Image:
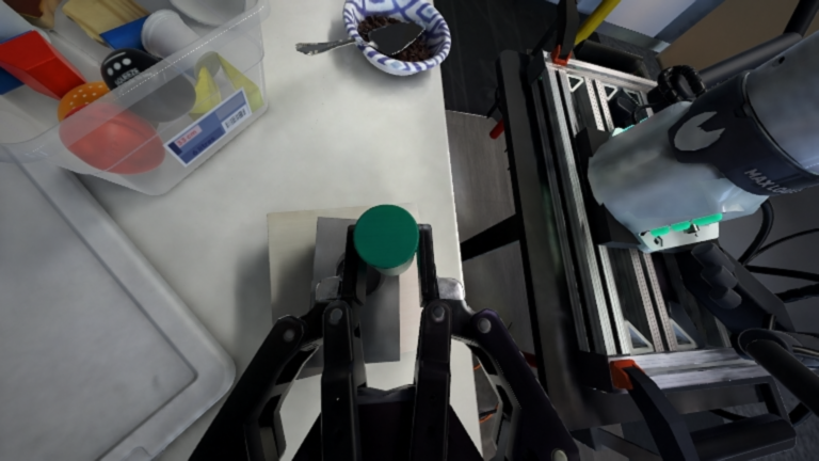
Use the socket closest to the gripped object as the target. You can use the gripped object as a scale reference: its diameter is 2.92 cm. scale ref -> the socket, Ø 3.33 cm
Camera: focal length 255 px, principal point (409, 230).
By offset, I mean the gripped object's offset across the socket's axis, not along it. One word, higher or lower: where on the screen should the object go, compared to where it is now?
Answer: lower
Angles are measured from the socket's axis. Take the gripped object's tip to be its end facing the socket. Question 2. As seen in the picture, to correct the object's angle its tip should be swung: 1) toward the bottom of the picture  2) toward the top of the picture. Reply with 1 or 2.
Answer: 1
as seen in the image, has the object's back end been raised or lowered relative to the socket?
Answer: it's been lowered.
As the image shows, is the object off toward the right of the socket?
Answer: Yes
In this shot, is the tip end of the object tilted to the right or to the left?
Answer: It's tilted to the right.
